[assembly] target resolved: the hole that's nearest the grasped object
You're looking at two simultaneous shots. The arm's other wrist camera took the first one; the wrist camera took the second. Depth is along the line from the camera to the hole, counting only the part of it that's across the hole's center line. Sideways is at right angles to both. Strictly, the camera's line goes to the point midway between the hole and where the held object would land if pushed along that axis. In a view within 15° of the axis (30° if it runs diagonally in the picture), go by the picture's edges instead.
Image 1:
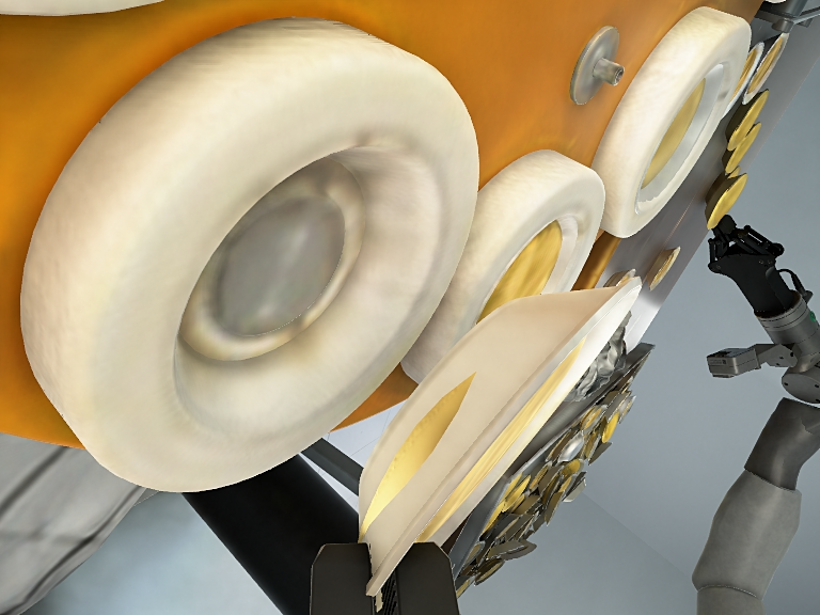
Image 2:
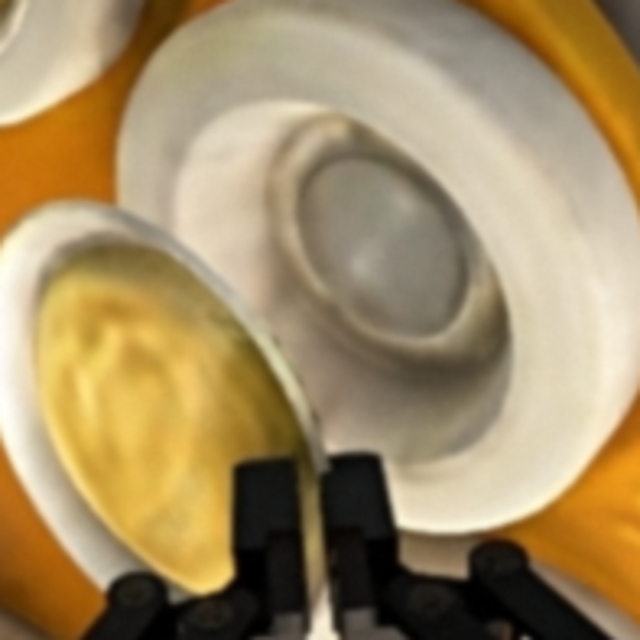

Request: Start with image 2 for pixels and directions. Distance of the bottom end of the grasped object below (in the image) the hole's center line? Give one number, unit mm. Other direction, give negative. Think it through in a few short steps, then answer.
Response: Leading end at (203, 402), hole at (334, 294)
Gap along the axis ≈ 34.5 mm
Pushed straight in, it lands at (336, 298)
Its miss has a component of 5.0 px down in the image
Scale that way ≈ 5.83 px/mm
Offset = 5.0 / 5.83 = 0.9 mm
Answer: 0.9
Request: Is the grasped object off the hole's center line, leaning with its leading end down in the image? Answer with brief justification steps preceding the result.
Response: Leading end at (203, 402)
10 mm back along its center line: (158, 429)
If it were straight, that would be at (160, 435)
The difference has a component of 6.1 px up in the image
At about 6.64 px/mm, that's 6.1 / 6.64 = 0.9 mm
Its tail end leans asin(0.9 / 10) = 5° that way, so its leading end points down in the image
Answer: Yes
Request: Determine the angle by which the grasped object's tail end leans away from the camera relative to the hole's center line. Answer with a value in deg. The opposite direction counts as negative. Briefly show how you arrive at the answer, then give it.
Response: Leading end at (203, 402)
10 mm back along its center line: (158, 429)
If it were straight, that would be at (160, 435)
The difference has a component of 2.0 px closer to the camera
At about 3.46 px/mm, that's 2.0 / 3.46 = 0.6 mm
Its tail end leans asin(0.6 / 10) = 3° that way, so its leading end points farther from the camera
Answer: -3
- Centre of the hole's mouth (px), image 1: (326, 301)
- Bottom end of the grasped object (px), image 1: (447, 397)
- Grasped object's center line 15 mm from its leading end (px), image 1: (509, 451)
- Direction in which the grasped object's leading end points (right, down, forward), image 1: [-0.73, -0.60, 0.33]
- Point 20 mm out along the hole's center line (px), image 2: (260, 351)
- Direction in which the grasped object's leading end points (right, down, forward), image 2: [0.65, -0.29, 0.70]
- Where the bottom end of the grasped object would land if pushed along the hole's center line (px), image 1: (324, 299)
